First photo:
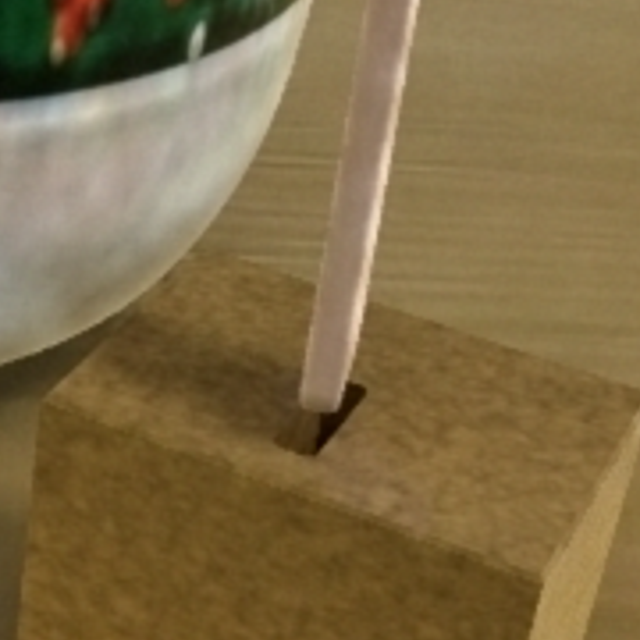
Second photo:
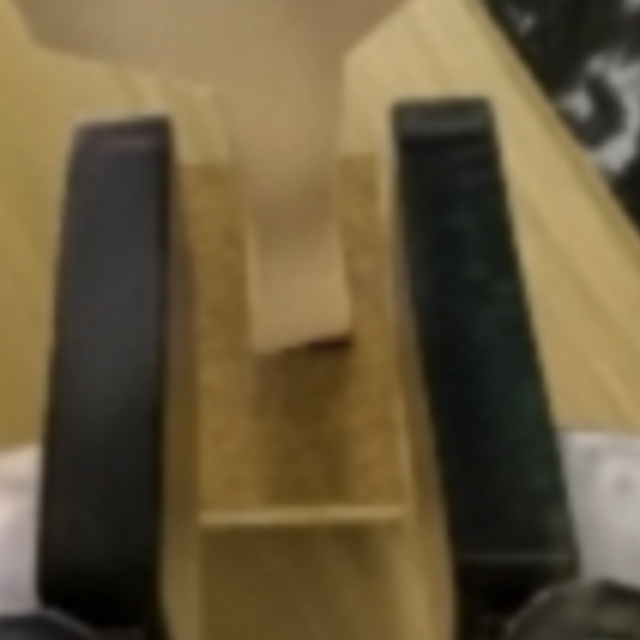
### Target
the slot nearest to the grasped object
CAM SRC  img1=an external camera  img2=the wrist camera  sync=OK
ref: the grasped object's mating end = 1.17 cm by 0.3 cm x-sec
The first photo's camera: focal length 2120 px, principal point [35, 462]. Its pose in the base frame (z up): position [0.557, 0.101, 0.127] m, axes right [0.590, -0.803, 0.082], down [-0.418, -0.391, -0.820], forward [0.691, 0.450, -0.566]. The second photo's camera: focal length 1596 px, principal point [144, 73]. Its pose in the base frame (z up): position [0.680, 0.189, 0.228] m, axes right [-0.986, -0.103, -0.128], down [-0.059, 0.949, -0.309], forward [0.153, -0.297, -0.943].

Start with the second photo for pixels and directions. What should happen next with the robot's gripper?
Roll the grasped object 13 deg clockwise, as seen from its tail end. Then guide it straight in.
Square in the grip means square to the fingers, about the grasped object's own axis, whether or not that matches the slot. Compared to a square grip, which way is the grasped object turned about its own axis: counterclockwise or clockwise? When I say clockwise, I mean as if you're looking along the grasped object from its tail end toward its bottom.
counterclockwise
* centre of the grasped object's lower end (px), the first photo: [325, 387]
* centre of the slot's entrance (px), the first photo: [321, 415]
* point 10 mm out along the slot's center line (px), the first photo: [342, 307]
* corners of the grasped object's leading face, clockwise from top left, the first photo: [318, 349], [355, 357], [333, 427], [294, 419]
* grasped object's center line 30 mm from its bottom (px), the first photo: [387, 33]
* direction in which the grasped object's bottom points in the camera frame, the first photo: [-0.07, 0.81, 0.58]
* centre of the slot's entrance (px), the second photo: [302, 334]
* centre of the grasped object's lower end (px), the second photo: [302, 331]
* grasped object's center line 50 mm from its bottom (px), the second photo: [293, 245]
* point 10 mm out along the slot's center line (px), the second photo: [299, 320]
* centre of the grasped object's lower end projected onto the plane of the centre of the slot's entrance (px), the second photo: [302, 335]
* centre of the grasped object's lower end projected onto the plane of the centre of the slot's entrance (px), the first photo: [320, 415]
